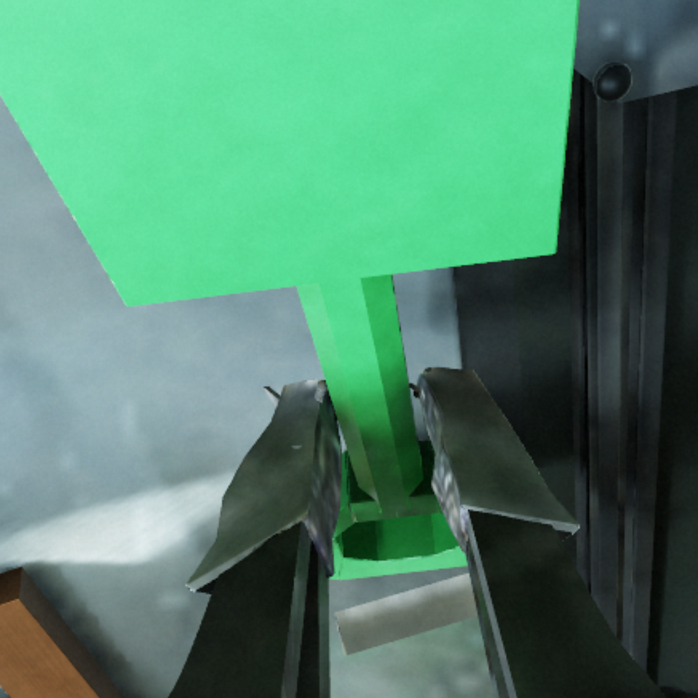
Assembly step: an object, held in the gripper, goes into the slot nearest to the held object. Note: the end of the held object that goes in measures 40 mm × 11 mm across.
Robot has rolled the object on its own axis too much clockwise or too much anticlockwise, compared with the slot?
clockwise

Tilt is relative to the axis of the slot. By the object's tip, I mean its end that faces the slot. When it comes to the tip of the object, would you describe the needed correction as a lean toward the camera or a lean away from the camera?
Toward

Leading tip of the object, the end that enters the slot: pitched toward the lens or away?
Away

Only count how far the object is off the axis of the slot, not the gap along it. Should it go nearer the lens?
No

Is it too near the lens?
Yes

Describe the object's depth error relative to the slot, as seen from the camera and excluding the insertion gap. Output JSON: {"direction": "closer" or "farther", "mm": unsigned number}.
{"direction": "closer", "mm": 2}
